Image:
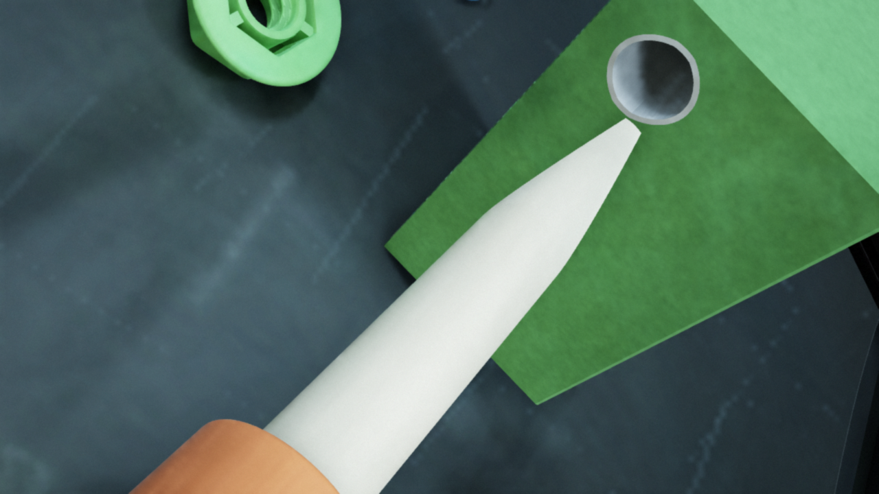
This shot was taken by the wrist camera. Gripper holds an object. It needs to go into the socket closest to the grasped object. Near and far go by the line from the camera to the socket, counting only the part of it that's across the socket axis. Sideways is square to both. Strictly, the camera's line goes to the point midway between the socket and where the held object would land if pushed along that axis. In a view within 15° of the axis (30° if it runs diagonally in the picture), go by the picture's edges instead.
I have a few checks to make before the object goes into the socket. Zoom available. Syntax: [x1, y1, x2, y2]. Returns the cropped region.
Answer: [380, 0, 820, 440]
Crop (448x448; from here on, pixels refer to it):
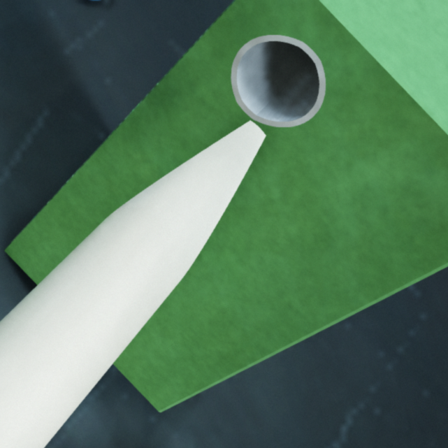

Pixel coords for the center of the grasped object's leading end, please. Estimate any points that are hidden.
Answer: [232, 152]

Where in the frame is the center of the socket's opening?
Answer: [276, 82]

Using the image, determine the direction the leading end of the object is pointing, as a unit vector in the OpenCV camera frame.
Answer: [0.53, -0.50, 0.68]

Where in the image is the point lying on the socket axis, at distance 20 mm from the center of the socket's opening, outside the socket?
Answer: [217, 143]

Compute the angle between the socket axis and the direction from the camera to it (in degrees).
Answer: 35°

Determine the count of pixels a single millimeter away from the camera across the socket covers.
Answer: 5.6

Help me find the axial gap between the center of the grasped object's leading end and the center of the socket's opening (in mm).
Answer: 13.3 mm

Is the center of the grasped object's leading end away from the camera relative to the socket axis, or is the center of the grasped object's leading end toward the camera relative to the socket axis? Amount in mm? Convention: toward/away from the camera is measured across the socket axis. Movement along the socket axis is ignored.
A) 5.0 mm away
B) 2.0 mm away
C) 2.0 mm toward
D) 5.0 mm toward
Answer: A

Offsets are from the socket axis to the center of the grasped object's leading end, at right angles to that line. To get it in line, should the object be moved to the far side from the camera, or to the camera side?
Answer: To the camera side, 5.0 mm.

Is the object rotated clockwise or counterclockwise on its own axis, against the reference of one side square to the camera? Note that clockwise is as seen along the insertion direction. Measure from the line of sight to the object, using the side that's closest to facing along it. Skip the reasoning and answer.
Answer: clockwise

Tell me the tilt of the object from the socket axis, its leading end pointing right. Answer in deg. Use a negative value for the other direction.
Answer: 0

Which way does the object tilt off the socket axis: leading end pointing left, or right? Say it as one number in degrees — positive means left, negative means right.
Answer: 0

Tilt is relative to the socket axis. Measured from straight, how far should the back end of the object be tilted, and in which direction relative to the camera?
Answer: 6°, away from the camera

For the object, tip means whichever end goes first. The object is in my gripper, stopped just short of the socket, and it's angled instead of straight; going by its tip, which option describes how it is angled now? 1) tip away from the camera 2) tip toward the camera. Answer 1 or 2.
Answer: 1
